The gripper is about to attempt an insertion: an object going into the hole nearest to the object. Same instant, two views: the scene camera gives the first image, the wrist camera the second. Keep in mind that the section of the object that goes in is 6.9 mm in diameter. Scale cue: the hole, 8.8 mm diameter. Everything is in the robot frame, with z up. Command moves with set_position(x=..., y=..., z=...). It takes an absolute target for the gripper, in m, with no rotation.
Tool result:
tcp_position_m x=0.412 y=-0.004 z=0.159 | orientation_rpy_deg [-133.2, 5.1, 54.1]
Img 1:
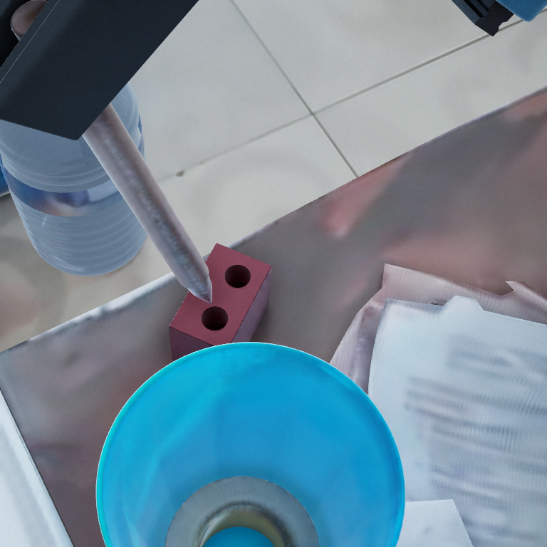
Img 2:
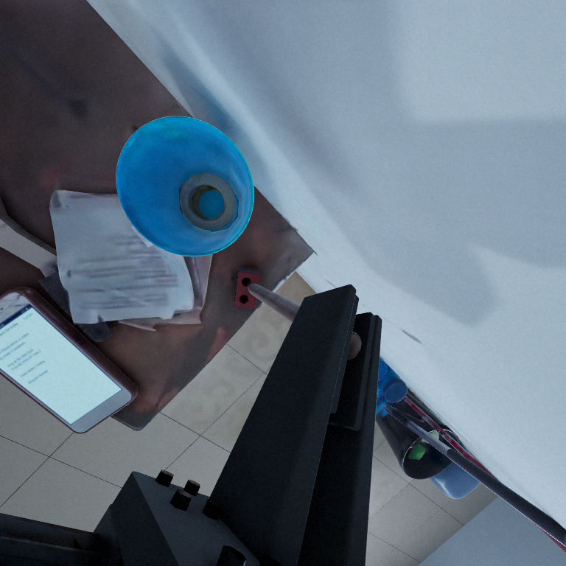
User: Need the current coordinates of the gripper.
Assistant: x=0.412 y=-0.004 z=0.159
